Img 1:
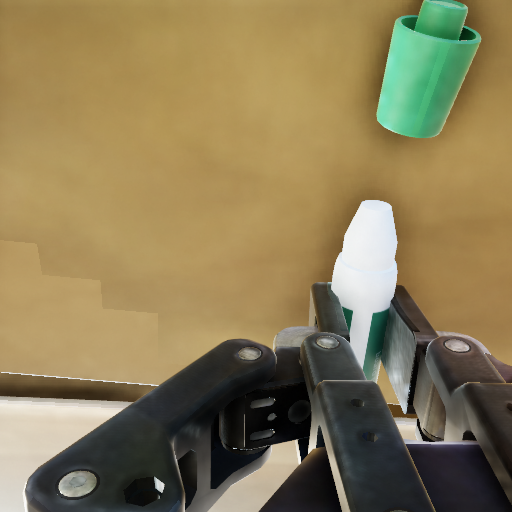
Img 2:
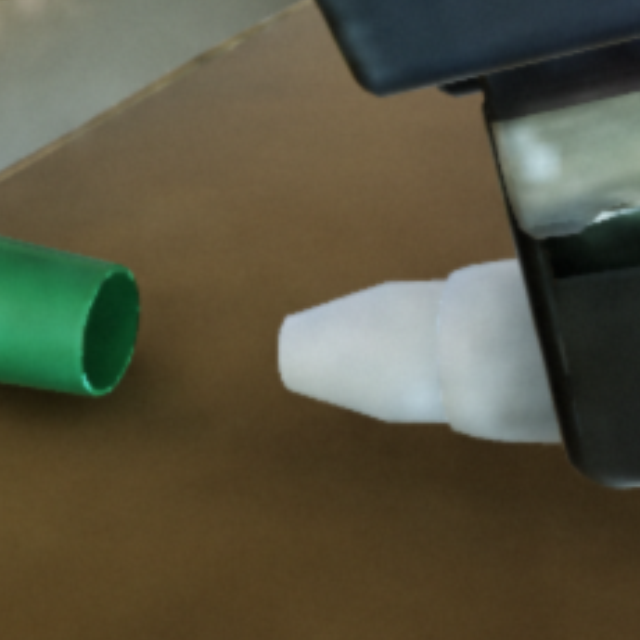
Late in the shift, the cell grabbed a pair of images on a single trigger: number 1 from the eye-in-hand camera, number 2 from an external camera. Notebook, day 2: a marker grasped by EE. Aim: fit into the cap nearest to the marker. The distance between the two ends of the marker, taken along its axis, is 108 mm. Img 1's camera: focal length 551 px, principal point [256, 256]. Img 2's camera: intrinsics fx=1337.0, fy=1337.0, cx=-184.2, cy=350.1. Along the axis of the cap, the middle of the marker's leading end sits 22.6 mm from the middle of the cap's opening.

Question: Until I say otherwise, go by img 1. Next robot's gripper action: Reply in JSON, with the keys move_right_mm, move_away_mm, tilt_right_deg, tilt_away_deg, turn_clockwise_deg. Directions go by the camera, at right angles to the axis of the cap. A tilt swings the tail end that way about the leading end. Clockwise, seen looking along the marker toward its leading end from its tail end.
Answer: {"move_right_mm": 1.5, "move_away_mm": 3.6, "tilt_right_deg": -7, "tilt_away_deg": 9, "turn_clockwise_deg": 0}
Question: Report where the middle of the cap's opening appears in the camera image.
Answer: [408, 123]
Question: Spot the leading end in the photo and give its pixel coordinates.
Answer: [376, 205]
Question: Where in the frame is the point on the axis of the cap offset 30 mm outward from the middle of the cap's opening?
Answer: [376, 223]
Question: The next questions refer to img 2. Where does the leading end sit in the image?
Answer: [290, 353]
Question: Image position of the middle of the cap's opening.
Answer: [110, 331]
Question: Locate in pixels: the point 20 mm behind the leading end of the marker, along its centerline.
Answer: [494, 350]
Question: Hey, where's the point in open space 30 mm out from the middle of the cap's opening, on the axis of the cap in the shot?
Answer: [366, 382]
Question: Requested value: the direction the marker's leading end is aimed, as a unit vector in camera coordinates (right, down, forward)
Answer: [-0.79, 0.01, 0.61]
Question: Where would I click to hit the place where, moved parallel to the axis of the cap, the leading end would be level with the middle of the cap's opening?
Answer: [100, 316]
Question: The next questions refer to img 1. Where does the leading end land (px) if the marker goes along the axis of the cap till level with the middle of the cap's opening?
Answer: [400, 127]
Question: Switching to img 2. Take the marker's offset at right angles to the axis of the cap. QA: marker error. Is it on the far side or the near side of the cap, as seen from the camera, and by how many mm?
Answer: Near side, 3.6 mm
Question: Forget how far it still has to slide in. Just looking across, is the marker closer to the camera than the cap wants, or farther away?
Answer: closer
